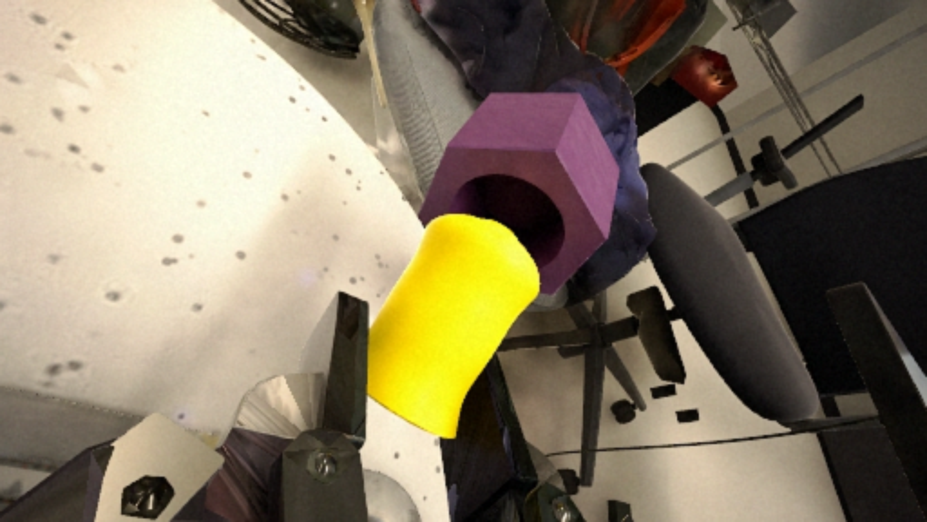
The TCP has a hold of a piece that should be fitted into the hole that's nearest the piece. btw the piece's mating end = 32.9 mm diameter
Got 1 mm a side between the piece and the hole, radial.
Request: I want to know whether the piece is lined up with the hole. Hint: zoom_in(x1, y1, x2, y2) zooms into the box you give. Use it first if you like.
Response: zoom_in(270, 10, 730, 470)
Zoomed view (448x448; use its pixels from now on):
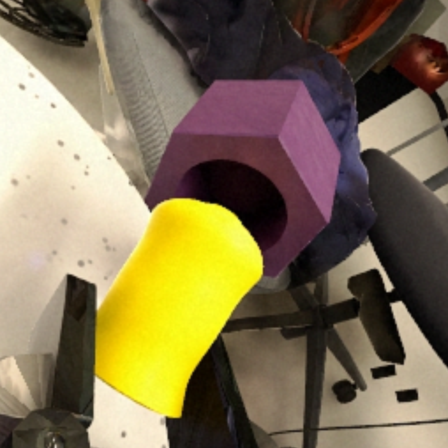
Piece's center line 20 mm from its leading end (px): (185, 275)
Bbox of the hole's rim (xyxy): [174, 159, 287, 255]
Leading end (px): (226, 212)
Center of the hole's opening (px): (228, 211)
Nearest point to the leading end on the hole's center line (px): (217, 234)
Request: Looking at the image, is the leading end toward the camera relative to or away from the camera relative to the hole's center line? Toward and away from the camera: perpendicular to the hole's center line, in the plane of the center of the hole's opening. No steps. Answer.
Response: Toward
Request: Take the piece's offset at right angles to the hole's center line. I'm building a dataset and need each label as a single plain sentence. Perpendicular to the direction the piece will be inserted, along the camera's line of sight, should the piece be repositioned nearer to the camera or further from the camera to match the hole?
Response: It should be repositioned further from the camera.
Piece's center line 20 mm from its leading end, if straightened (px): (201, 262)
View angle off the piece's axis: 73°
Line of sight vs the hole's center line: 39°
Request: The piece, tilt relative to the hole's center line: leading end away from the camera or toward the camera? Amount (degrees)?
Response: 33° toward
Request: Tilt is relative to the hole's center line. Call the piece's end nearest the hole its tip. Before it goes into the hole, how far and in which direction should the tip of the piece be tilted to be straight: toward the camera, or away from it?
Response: 33° away from the camera
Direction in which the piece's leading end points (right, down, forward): [0.53, -0.82, 0.19]
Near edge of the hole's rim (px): (250, 166)
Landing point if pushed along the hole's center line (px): (236, 190)
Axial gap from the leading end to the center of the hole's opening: 10.9 mm
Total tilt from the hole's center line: 33°
